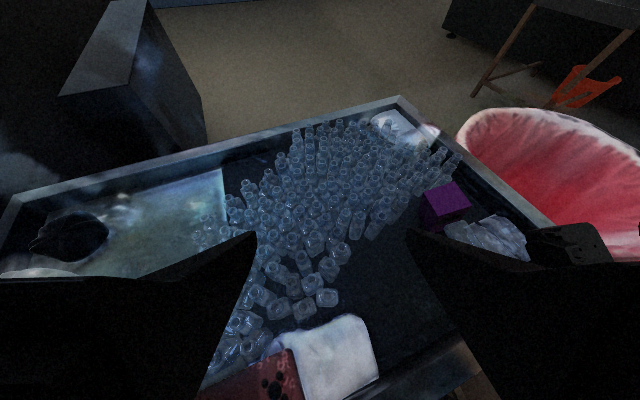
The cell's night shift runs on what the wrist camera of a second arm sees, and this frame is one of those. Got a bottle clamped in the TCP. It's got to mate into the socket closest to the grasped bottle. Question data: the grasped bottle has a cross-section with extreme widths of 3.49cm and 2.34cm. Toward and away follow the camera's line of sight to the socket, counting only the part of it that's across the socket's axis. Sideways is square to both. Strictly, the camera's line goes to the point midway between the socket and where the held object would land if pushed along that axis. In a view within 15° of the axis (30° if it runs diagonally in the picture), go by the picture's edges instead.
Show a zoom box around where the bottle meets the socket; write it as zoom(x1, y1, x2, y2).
zoom(400, 180, 500, 280)
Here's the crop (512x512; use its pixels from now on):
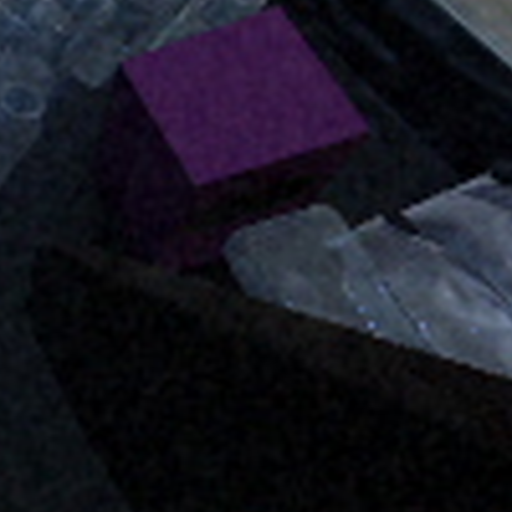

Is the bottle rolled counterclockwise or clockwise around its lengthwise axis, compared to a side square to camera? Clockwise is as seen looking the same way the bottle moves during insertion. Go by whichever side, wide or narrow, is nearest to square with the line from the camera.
Clockwise

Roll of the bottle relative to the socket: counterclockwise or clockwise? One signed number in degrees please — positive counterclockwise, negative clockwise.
1

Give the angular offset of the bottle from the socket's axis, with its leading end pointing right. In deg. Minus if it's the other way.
0

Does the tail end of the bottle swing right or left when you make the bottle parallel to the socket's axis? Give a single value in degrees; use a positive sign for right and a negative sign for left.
0

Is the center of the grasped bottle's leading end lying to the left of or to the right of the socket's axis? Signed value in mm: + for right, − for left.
2.1

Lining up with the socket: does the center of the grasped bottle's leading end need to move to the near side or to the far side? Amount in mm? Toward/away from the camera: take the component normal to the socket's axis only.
Unclear from this view: somewhere between 17.0 mm to the near side and 12.0 mm to the far side. A closer look or another angle would help.

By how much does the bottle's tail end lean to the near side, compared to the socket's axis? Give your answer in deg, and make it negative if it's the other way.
1

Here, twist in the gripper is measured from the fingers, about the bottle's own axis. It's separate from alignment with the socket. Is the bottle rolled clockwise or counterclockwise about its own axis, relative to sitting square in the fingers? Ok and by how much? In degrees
25° counterclockwise

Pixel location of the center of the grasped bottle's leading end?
(273, 225)

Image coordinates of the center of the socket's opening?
(251, 203)

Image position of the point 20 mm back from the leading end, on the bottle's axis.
(307, 278)

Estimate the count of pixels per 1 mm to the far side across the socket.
0.7

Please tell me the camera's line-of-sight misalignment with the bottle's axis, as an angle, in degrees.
77

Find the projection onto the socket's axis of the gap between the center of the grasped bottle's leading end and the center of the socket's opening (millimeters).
10.5

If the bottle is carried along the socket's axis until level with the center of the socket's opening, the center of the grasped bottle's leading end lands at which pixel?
(256, 199)
